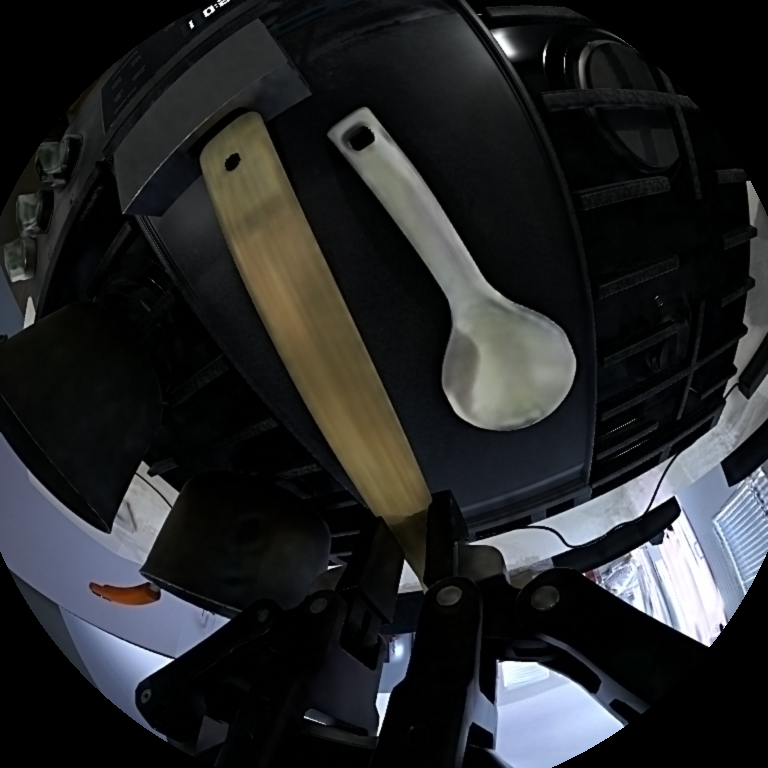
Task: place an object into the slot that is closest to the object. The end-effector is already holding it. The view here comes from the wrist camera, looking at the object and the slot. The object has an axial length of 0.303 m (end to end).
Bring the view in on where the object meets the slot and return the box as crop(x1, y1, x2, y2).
crop(120, 0, 500, 380)
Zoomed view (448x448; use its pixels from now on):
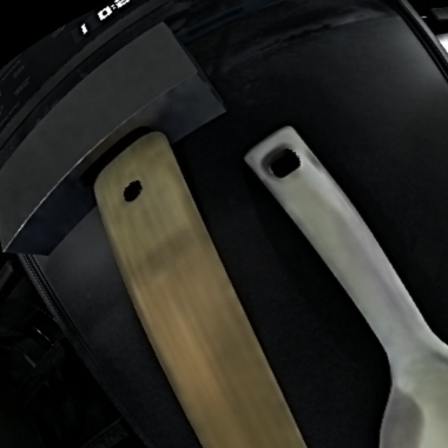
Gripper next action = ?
Swing the object's rear end 4° away from the camera, pivoting on its leading end. Shift the object 4 mm left. Then slide it straight in.
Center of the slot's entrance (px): (112, 156)
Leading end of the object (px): (125, 156)
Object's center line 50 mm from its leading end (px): (178, 285)
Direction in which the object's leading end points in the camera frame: [-0.43, -0.89, -0.18]
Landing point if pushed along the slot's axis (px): (123, 152)
